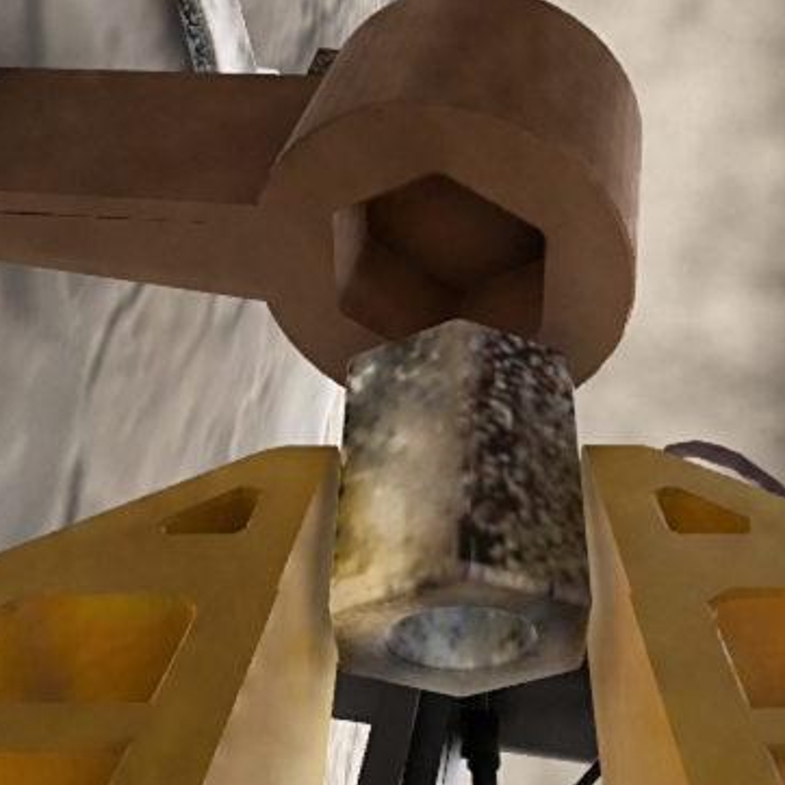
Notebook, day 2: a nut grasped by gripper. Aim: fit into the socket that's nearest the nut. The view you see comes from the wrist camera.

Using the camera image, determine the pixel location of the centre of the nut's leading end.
(459, 392)

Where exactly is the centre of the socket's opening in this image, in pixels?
(438, 273)

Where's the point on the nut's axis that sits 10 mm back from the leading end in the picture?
(460, 514)

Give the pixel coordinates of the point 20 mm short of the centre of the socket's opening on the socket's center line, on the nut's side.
(387, 447)

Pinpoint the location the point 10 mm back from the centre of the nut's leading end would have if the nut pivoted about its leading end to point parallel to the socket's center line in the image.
(437, 489)

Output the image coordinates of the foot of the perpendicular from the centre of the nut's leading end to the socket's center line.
(417, 346)

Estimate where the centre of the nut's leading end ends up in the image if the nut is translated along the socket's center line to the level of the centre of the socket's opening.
(477, 317)

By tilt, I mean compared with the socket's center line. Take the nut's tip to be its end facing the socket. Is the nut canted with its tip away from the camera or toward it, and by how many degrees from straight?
Tip toward the camera, 13°

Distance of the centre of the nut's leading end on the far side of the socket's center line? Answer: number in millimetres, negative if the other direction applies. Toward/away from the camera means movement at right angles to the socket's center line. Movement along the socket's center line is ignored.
3

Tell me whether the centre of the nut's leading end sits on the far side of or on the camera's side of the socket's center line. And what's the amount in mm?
3 mm to the far side

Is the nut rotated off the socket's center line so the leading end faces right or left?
left

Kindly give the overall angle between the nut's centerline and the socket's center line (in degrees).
18

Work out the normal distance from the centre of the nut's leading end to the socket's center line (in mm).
5
